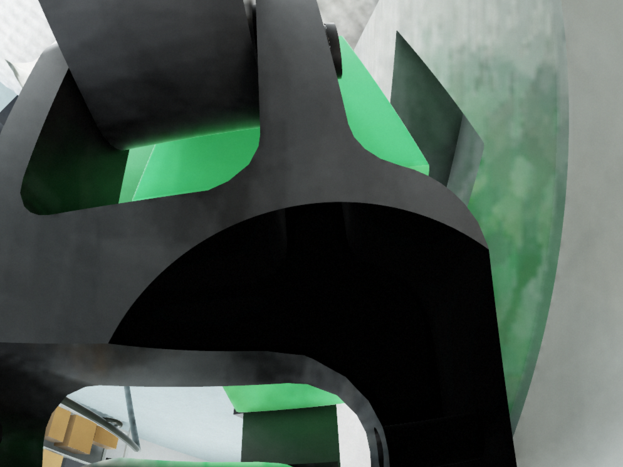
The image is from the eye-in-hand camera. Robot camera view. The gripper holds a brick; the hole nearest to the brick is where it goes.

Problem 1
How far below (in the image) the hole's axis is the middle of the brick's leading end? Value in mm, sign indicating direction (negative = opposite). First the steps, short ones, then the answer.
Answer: Leading end at (374, 210), hole at (405, 200)
Gap along the axis ≈ 8.5 mm
Pushed straight in, it lands at (411, 211)
Its miss has a component of 10.9 px down in the image
Scale that way ≈ 4.31 px/mm
Offset = 10.9 / 4.31 = 2.5 mm
So: 2.5

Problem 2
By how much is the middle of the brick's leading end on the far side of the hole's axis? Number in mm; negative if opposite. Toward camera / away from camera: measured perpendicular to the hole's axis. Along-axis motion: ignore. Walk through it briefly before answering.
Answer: Leading end at (374, 210), hole at (405, 200)
Gap along the axis ≈ 8.5 mm
Pushed straight in, it lands at (411, 211)
Its miss has a component of 5.4 px toward the camera
Scale that way ≈ 1.04 px/mm
Offset = 5.4 / 1.04 = 5.2 mm
So: -5.2

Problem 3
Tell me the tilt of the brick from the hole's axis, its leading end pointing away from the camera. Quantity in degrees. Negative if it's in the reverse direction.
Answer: 1

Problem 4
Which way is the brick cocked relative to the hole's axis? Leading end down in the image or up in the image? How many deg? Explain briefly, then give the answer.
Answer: Leading end at (374, 210)
10 mm back along its center line: (330, 216)
If it were straight, that would be at (330, 209)
The difference has a component of 6.5 px down in the image
At about 4.49 px/mm, that's 6.5 / 4.49 = 1.4 mm
Its rear end leans asin(1.4 / 10) = 8° that way, so its leading end points up in the image
So: up, 8 degrees
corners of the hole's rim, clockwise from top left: (396, 29), (484, 144), (397, 389), (374, 222)
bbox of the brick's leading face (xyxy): [343, 35, 429, 397]
